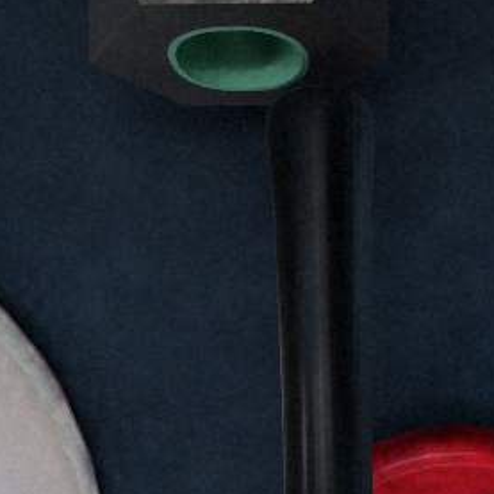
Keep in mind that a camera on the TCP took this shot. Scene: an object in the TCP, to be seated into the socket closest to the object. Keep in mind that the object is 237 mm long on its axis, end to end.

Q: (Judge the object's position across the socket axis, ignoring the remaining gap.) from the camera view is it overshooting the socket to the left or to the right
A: to the right
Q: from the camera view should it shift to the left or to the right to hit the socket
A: to the left
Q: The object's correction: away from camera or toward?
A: Toward the camera.
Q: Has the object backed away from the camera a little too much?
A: Yes
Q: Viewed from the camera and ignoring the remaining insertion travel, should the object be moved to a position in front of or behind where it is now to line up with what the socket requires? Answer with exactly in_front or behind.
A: in_front
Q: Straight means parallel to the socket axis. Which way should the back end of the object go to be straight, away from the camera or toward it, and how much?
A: Toward the camera, 1.6 degrees.
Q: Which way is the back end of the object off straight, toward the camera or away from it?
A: Away from the camera, by 1.6°.
